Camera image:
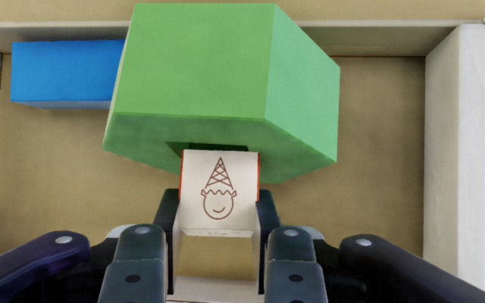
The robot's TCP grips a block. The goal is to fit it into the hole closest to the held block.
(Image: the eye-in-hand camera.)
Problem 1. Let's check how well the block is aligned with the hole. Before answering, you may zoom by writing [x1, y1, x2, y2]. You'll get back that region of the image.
[140, 100, 310, 270]
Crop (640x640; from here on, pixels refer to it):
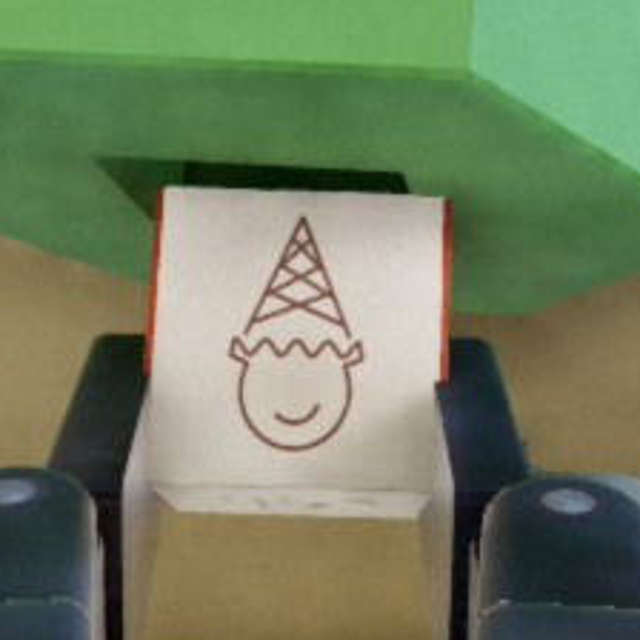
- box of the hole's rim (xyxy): [88, 155, 438, 260]
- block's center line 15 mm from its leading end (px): (302, 374)
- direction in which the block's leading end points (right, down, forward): [0.03, -0.96, 0.28]
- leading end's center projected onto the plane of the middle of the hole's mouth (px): (310, 216)
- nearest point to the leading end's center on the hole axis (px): (275, 224)
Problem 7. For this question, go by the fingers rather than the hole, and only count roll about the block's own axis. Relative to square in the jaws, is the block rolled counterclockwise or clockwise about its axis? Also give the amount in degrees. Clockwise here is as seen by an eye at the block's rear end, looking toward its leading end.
2° counterclockwise
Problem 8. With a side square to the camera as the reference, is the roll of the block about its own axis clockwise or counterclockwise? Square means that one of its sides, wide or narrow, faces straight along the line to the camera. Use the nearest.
counterclockwise
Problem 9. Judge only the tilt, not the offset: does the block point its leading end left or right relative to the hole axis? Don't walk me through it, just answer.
left
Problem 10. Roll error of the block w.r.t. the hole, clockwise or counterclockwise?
clockwise
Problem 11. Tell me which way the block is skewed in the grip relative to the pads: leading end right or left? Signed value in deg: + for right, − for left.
1
